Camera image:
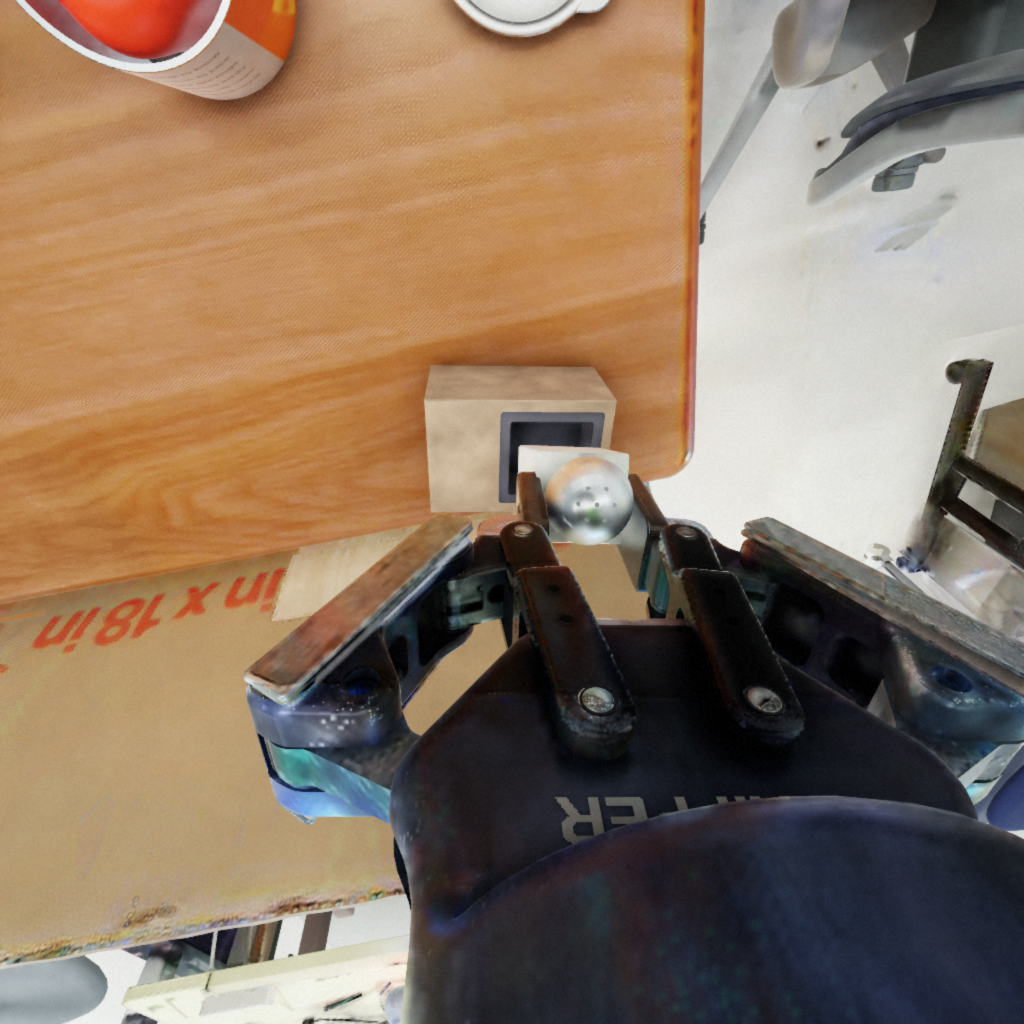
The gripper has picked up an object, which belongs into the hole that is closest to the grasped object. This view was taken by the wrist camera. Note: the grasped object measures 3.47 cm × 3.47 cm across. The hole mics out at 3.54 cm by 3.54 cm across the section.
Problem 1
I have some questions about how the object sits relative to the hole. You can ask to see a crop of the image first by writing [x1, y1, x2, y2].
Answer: [300, 330, 770, 800]
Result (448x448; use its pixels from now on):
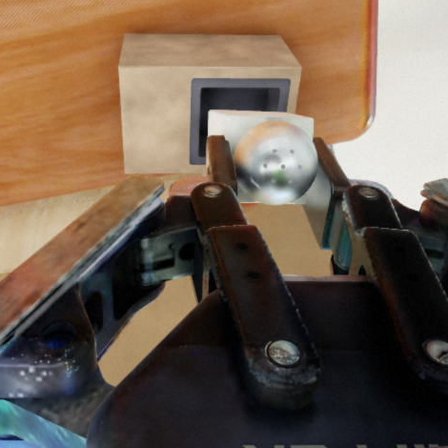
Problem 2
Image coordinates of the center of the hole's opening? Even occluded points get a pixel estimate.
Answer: (237, 123)
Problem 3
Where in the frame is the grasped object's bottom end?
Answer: (246, 150)
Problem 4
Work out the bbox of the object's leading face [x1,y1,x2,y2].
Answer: [205, 109, 287, 190]
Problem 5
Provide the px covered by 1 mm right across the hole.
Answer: 2.2
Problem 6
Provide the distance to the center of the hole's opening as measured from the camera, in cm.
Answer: 22.6 cm
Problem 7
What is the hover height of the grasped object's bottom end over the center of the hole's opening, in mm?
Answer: 13.3 mm
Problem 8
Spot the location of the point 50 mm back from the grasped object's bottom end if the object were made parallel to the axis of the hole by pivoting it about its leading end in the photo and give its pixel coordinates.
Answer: (267, 220)
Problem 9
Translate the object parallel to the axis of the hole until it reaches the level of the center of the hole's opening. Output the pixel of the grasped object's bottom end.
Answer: (241, 136)
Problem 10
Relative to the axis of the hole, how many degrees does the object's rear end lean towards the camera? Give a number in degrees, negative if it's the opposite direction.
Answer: 26
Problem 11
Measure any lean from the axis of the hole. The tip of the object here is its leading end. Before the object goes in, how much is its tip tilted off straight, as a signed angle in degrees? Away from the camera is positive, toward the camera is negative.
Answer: +26°
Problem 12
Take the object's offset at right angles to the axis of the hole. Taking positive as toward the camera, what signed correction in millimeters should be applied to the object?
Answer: +6.9 mm
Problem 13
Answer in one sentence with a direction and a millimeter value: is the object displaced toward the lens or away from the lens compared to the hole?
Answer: It is displaced 6.9 mm away from the lens.
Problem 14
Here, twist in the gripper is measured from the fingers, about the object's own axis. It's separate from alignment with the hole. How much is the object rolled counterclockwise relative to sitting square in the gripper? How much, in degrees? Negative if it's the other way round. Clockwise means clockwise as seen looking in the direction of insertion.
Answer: -1
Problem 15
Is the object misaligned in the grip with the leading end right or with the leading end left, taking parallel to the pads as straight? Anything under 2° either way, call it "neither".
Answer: neither
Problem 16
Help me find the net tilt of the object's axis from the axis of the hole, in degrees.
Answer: 27°
